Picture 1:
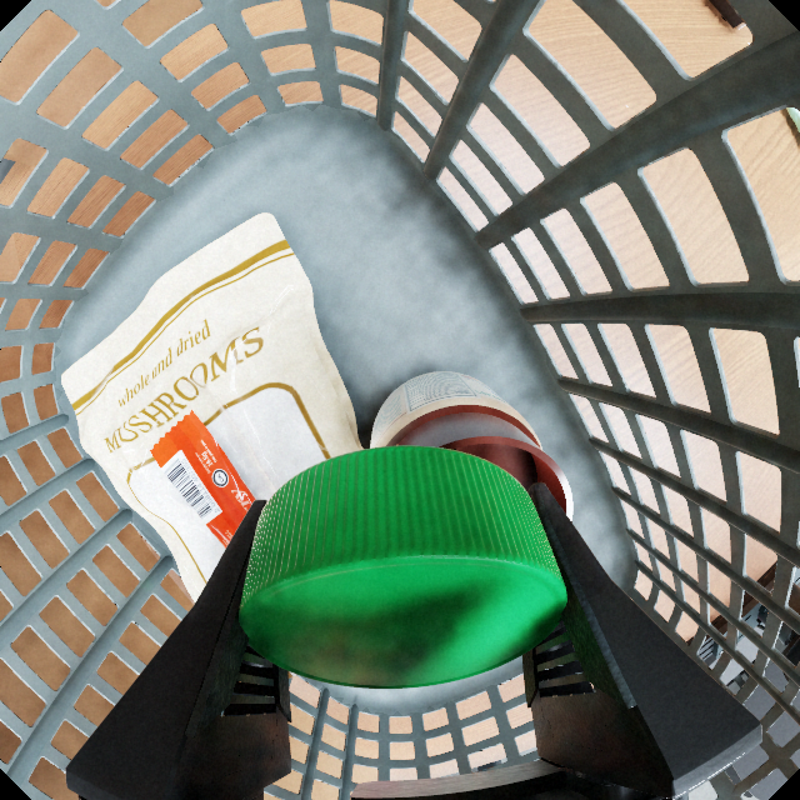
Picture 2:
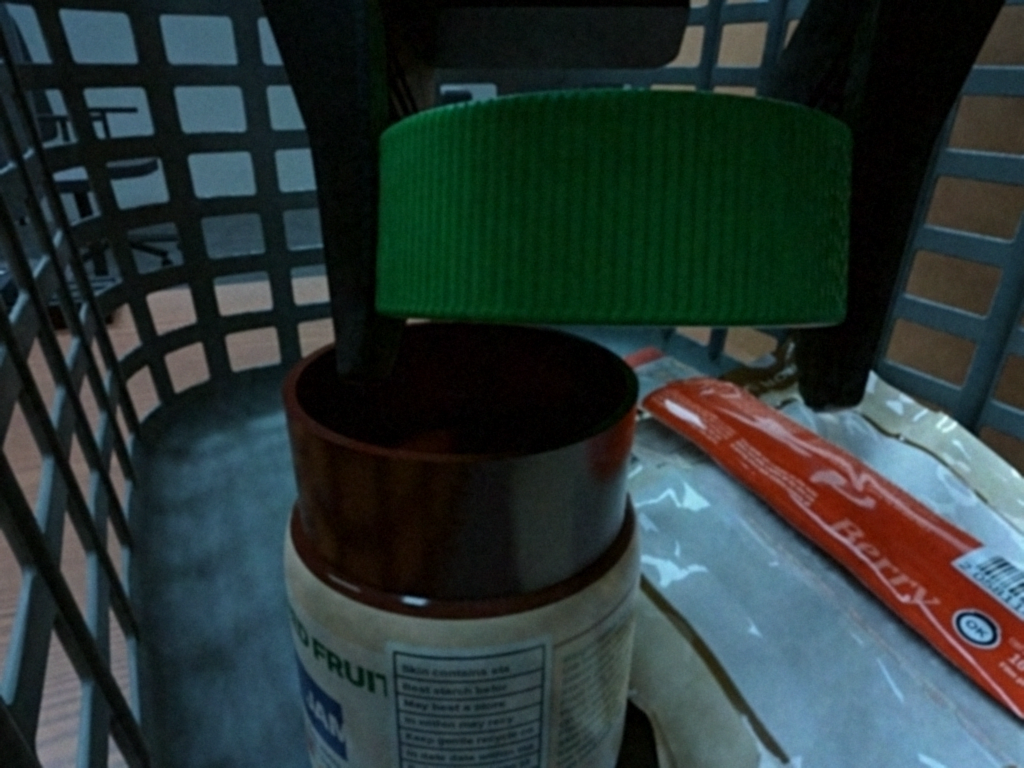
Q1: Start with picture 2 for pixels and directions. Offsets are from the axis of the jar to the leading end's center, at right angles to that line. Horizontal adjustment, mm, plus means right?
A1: -21.7 mm
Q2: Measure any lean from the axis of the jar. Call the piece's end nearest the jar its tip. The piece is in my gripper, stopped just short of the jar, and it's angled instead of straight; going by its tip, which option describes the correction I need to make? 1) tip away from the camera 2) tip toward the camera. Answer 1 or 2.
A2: 1
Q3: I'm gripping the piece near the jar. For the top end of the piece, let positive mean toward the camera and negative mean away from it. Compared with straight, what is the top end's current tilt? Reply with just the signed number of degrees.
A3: -17
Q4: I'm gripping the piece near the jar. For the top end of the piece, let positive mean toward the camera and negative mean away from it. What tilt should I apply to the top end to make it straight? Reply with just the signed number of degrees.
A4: 17
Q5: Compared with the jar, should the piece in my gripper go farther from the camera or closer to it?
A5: It should go farther from the camera.
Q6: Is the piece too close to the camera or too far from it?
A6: Too close
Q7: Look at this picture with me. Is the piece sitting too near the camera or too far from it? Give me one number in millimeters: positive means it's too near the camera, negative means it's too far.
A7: +5.7 mm
